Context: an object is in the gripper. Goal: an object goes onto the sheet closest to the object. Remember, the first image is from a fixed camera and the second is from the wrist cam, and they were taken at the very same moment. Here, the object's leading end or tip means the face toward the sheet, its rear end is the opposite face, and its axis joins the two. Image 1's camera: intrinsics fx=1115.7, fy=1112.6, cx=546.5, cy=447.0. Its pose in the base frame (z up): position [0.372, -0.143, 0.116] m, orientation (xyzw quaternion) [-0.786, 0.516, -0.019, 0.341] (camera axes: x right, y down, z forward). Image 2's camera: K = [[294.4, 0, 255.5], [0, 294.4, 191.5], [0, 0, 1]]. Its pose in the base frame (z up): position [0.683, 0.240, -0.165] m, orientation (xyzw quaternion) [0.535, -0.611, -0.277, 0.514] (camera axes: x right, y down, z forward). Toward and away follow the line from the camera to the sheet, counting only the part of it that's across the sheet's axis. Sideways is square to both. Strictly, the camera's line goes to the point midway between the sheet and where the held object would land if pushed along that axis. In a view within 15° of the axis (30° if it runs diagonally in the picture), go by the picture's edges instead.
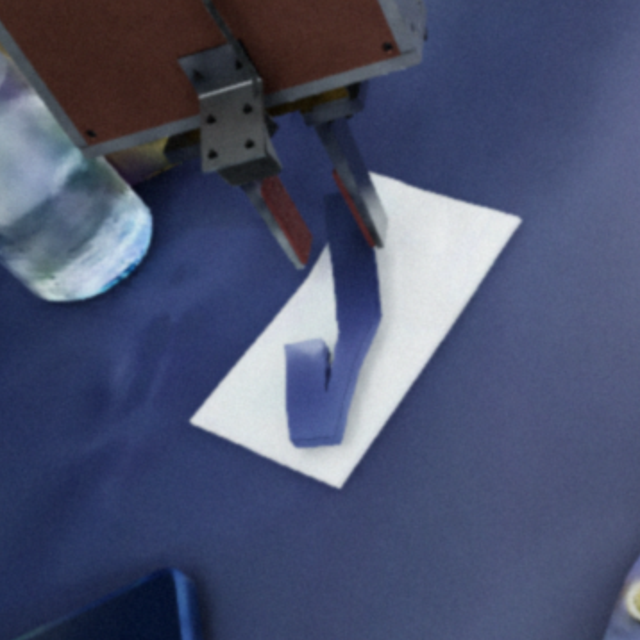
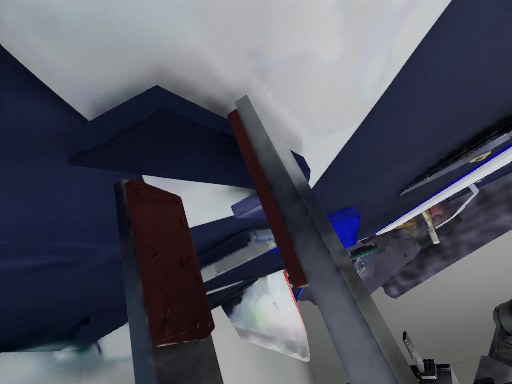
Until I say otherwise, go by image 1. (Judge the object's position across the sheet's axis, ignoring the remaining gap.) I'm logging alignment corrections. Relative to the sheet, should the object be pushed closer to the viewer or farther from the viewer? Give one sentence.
It should be pushed farther from the viewer.

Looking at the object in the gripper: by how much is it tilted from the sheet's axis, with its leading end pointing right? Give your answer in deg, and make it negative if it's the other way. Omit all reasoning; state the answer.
-1

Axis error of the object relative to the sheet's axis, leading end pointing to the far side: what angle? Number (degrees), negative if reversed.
3

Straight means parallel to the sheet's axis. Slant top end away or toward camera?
away
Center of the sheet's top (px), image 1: x=355, y=311
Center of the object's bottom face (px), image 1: x=341, y=313
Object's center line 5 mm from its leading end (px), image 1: x=336, y=306
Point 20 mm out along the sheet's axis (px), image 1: x=335, y=282
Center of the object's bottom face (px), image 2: x=256, y=176
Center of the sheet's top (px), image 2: x=248, y=152
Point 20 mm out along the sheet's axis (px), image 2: x=265, y=197
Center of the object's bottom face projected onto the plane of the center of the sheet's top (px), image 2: x=250, y=160
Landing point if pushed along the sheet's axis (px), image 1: x=349, y=324

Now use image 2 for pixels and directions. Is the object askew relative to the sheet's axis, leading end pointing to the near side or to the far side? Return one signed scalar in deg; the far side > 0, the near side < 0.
-1

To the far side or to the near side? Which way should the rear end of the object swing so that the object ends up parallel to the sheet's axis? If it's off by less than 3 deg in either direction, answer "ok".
ok
